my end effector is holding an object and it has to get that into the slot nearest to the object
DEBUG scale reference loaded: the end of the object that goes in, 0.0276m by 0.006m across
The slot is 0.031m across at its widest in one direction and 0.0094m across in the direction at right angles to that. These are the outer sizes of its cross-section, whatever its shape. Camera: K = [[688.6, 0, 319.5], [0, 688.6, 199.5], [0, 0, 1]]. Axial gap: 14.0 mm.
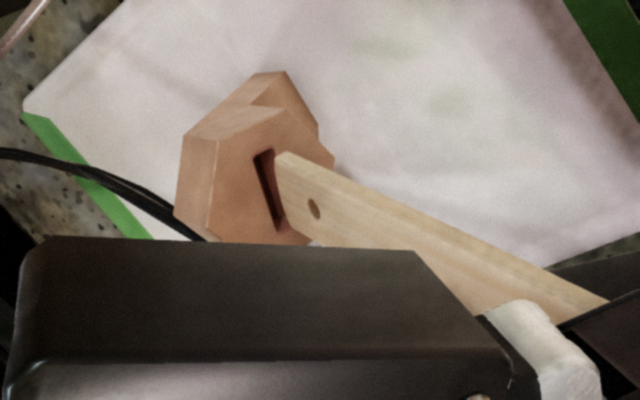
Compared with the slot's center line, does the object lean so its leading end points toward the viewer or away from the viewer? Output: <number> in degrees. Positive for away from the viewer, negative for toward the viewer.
0.9

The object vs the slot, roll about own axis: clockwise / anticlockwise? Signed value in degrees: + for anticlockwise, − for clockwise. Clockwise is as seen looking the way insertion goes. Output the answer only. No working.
-1.2

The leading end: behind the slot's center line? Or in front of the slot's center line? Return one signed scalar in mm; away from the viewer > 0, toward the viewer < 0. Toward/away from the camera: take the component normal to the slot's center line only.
-6

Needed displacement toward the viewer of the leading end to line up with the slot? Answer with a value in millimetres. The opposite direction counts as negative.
-6

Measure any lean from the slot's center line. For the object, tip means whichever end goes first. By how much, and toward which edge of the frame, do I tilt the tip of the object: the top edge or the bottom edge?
7.9° toward the bottom edge

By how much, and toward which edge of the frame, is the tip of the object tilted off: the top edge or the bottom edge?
7.9° toward the top edge
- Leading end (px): [284, 187]
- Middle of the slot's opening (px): [275, 190]
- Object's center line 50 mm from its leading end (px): [374, 234]
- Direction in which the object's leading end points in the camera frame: [-0.55, -0.28, 0.78]
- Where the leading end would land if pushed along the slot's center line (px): [262, 181]
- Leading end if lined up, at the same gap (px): [297, 196]
